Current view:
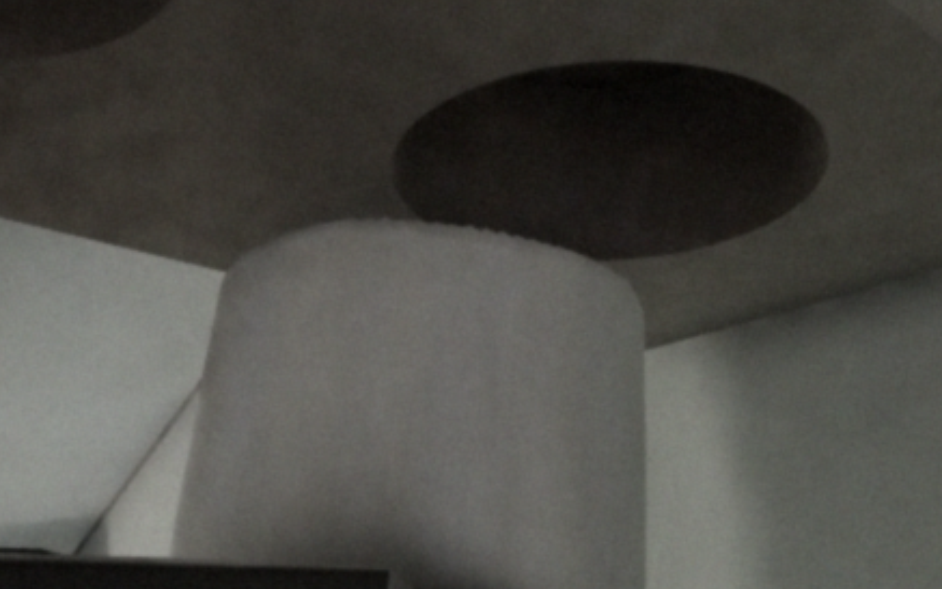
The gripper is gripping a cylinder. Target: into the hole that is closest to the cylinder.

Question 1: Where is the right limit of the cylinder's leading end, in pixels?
(641, 295)

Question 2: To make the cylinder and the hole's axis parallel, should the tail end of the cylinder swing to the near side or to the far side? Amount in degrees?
near side, 2.3°

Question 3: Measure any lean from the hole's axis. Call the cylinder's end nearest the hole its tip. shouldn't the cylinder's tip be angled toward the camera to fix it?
no

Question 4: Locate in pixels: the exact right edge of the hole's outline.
(823, 180)

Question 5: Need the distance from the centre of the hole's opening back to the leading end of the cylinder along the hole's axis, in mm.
7.9 mm

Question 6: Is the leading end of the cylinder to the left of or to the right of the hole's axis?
left

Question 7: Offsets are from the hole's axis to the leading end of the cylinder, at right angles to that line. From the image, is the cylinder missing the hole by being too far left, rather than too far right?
Yes

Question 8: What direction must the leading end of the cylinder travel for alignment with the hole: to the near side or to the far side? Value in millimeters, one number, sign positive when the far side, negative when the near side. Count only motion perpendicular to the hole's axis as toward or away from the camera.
-5.5

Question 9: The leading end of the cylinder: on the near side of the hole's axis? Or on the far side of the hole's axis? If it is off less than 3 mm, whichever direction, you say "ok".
far side

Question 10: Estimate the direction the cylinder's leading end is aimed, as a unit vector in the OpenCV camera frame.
[0.06, -0.92, 0.38]

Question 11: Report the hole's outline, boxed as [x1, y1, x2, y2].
[391, 61, 829, 260]

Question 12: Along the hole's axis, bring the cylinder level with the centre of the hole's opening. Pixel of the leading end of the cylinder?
(441, 209)

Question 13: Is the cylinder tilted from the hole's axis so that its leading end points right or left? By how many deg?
right, 3.4°

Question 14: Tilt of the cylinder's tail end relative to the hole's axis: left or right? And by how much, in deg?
left, 3.4°

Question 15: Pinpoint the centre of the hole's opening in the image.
(606, 182)
